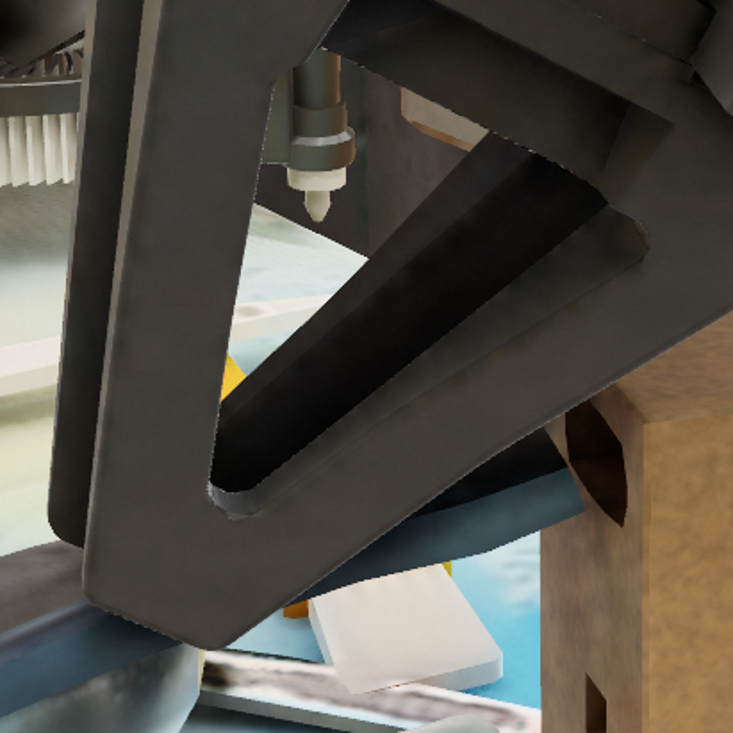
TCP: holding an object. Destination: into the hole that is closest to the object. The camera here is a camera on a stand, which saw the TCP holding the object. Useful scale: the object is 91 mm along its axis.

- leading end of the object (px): (562, 460)
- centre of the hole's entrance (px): (595, 454)
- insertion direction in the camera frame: [0.93, -0.11, 0.35]
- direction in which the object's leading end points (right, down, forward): [0.91, -0.39, 0.13]
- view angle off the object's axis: 88°
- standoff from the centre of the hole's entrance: 3.5 mm
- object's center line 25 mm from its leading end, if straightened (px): (308, 490)
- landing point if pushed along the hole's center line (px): (596, 456)
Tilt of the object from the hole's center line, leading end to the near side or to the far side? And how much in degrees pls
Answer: 13° to the near side
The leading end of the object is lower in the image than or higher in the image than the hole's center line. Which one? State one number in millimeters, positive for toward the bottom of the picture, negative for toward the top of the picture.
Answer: 0.2
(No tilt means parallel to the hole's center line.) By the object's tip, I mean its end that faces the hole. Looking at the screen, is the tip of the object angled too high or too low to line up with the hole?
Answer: Too high
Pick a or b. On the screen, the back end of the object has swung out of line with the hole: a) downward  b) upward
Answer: a
